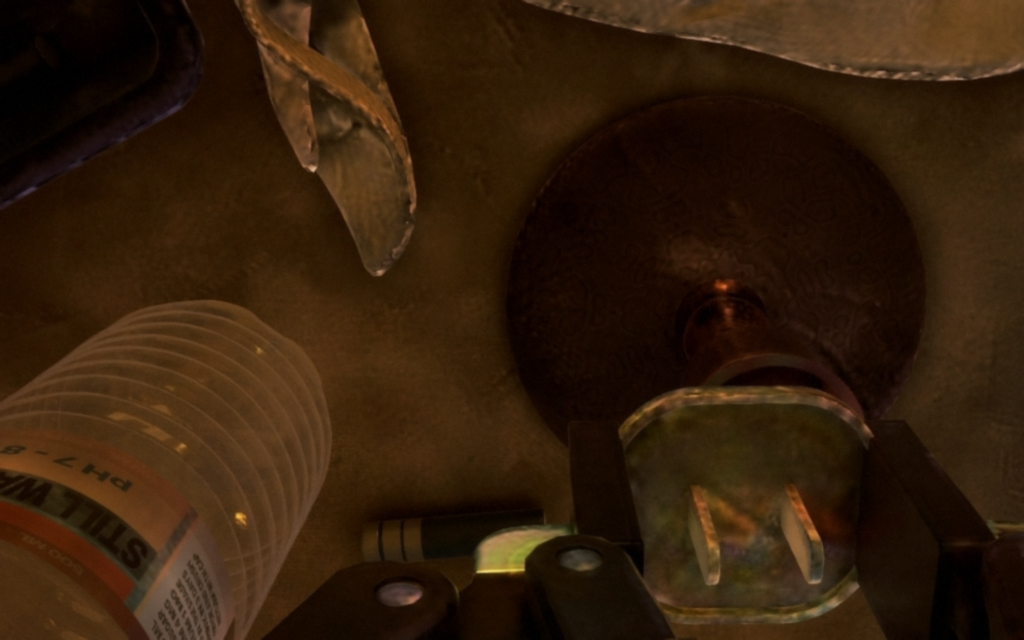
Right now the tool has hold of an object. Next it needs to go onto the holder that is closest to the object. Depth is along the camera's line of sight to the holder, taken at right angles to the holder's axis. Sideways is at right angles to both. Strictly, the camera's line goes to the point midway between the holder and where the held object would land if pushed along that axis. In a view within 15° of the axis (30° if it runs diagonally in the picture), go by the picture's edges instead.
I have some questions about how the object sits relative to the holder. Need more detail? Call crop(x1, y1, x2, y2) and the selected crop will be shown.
crop(494, 110, 1024, 640)
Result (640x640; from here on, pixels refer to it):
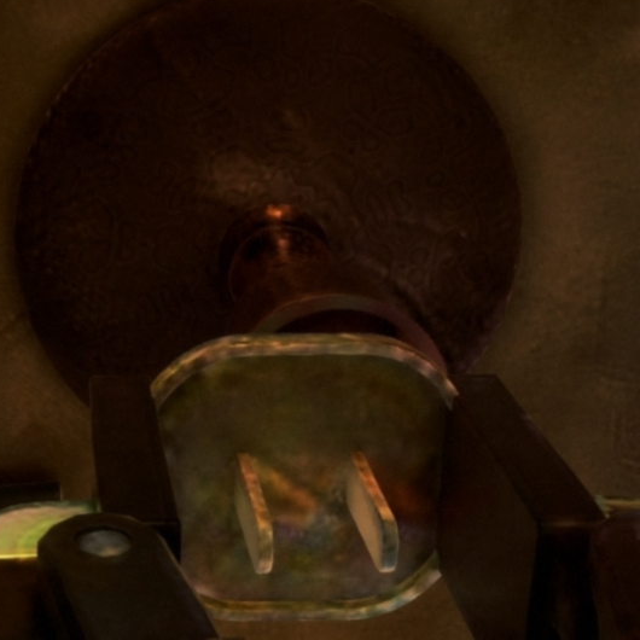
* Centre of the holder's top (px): (336, 403)
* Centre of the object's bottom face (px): (295, 472)
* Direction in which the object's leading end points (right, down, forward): [0.00, -0.30, 0.96]
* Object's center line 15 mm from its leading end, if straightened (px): (314, 530)
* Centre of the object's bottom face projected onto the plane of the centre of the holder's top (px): (267, 388)
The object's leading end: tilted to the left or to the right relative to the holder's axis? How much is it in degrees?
Left, 1 degree
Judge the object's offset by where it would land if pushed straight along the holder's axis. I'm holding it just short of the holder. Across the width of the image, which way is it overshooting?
To the left.
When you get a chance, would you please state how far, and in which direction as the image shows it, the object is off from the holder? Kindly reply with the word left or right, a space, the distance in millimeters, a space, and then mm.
left 8 mm
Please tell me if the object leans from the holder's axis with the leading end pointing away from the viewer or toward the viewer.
Toward
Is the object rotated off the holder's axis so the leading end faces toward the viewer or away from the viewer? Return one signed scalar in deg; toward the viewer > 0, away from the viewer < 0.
3
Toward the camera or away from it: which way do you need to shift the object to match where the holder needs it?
Away
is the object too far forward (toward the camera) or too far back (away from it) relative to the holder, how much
too far forward, 5 mm
